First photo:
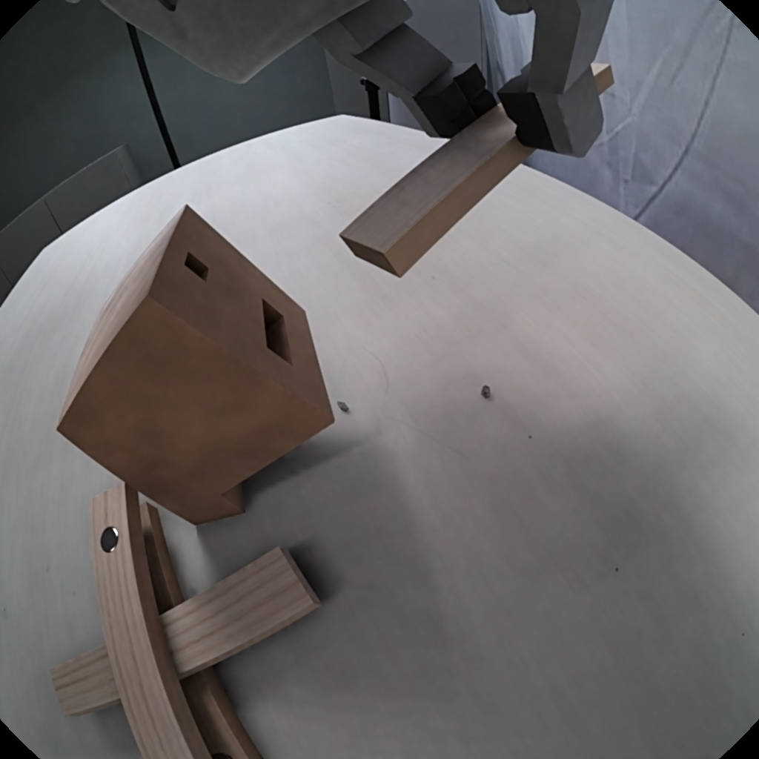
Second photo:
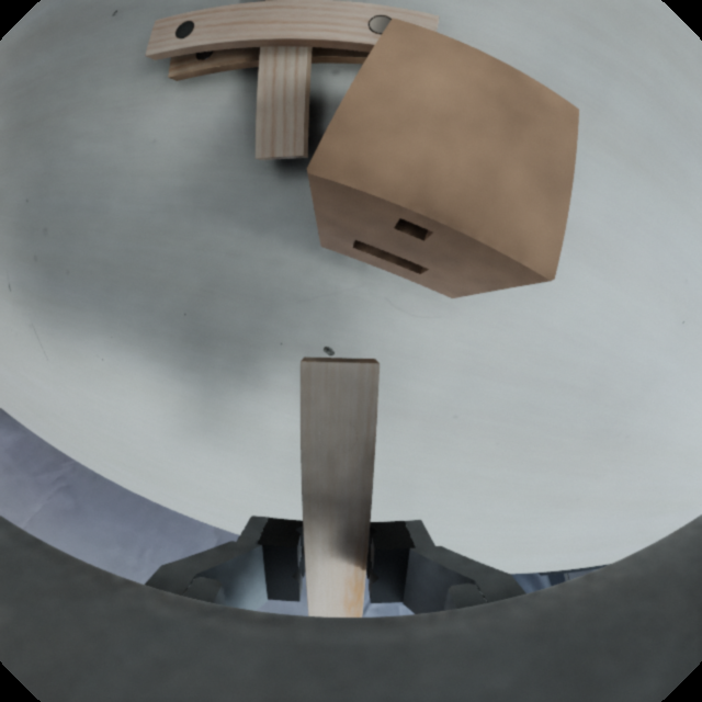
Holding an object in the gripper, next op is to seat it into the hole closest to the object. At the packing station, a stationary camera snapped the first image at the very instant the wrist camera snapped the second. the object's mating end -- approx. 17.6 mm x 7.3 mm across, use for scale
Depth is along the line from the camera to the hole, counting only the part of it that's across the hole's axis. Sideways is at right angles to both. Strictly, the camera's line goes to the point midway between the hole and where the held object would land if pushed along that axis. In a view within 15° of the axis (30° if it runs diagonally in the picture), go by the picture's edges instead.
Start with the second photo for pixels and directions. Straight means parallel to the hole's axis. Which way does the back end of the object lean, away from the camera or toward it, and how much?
Away from the camera, 3 degrees.
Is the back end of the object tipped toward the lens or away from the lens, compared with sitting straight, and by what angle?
Away from the lens, 3°
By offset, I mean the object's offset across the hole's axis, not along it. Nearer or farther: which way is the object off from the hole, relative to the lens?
Nearer
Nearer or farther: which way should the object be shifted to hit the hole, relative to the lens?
Farther
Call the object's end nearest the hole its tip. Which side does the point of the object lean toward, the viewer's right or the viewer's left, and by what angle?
The viewer's left, 18°
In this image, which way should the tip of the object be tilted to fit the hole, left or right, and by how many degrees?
Right, 18 degrees
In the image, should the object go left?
No
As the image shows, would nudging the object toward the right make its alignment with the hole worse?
No
